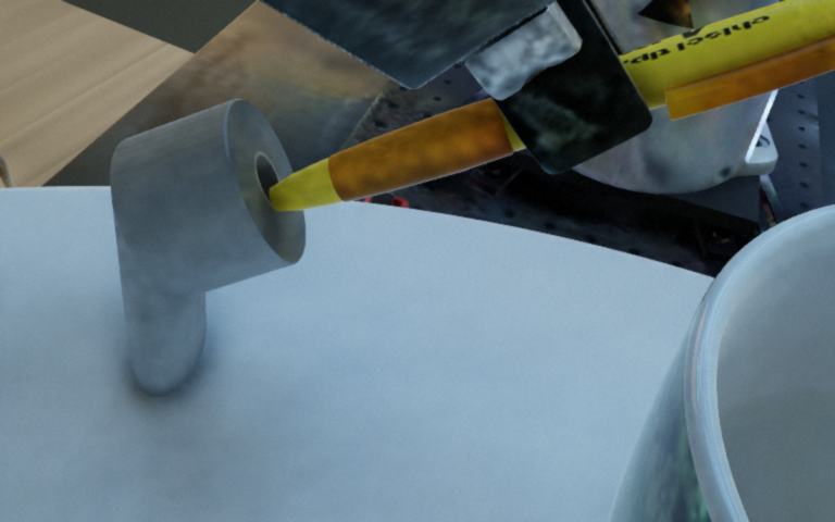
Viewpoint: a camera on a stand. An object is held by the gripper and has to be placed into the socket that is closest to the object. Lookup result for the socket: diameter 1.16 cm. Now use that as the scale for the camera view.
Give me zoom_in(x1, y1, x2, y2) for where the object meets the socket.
zoom_in(210, 110, 390, 290)
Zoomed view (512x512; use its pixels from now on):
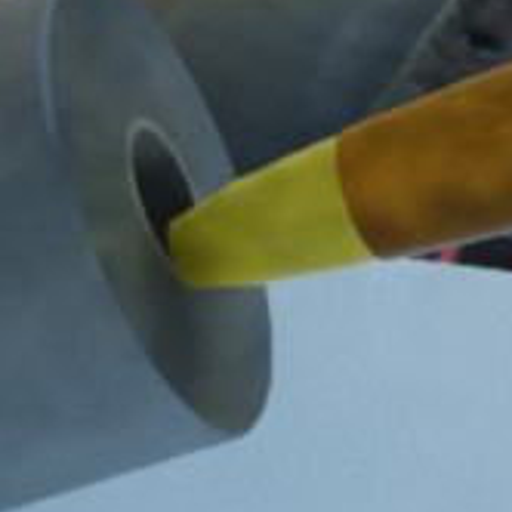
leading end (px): (178, 256)
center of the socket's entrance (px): (168, 202)
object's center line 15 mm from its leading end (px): (366, 195)
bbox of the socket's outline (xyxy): [132, 129, 203, 275]
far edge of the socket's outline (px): (192, 195)
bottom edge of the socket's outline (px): (194, 276)
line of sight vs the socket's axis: 71.0°
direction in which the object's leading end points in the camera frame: [-0.94, 0.28, 0.21]
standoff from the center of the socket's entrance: 0.0014 m
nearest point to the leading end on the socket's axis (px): (185, 197)
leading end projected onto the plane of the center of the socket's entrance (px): (161, 262)
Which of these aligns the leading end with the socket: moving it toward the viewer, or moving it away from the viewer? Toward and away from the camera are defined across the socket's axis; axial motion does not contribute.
away
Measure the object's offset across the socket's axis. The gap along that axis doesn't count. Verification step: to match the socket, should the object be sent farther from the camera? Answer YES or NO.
YES
